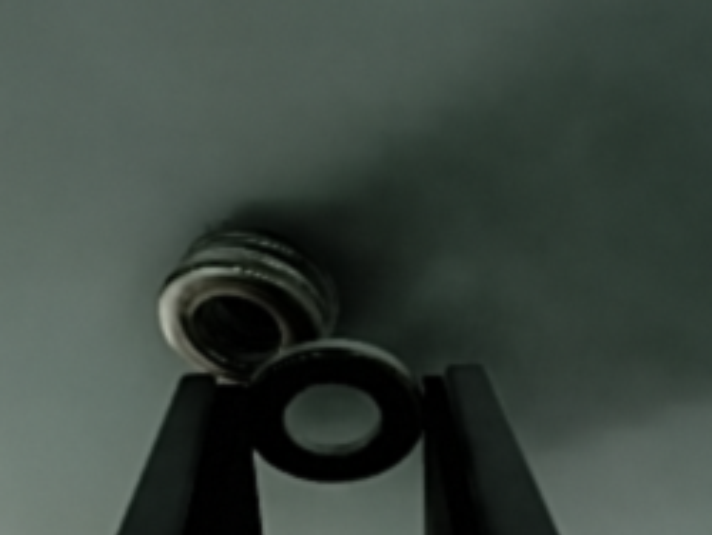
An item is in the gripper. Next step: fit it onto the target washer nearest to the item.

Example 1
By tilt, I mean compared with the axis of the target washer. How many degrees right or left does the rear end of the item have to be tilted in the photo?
10.8° left.

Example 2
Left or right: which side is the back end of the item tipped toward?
Right

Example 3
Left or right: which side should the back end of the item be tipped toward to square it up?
Left

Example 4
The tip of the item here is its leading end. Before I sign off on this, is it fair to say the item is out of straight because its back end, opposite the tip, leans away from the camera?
No

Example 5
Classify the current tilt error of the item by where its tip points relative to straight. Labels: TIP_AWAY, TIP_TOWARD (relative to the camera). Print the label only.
TIP_AWAY

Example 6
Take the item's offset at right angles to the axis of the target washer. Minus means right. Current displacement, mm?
-13.0 mm

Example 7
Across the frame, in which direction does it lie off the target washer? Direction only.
right

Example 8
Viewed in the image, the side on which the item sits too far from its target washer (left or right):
Right
